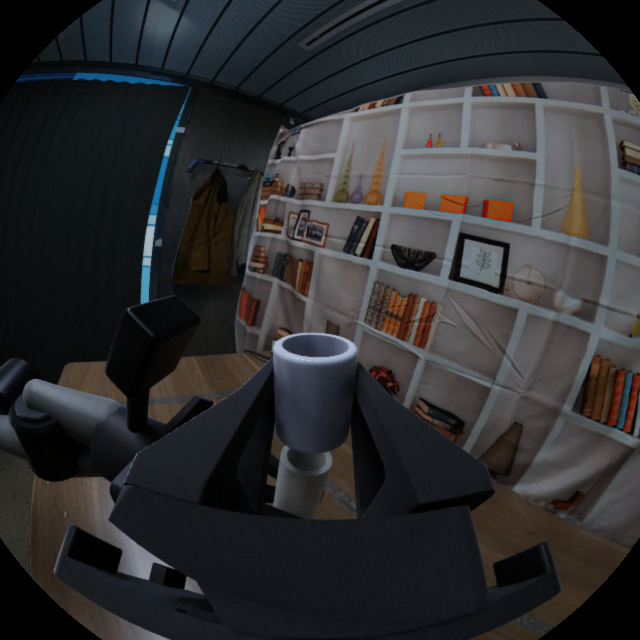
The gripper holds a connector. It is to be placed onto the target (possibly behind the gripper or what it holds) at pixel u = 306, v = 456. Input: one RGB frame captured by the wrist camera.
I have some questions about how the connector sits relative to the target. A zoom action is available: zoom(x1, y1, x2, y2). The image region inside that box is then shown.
zoom(200, 300, 400, 500)
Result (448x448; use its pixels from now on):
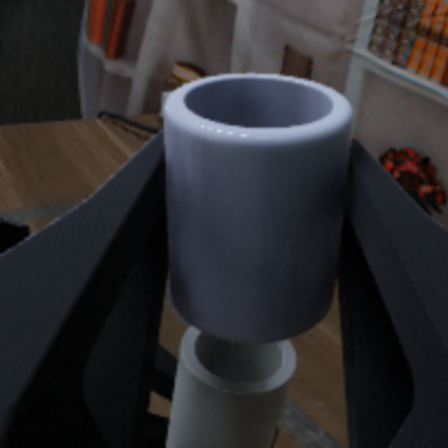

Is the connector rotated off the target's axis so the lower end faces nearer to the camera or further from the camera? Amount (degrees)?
Further, 1 deg

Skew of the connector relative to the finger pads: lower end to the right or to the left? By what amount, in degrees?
0 deg

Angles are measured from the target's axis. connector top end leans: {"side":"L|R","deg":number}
{"side":"L","deg":8}

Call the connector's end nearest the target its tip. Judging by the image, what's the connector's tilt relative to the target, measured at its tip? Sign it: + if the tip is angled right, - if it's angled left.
8°
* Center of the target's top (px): (239, 351)
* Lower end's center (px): (252, 291)
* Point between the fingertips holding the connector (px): (256, 158)
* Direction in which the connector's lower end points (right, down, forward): [-0.04, 0.97, 0.25]
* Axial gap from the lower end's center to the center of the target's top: 17.8 mm
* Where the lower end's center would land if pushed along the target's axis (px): (238, 352)
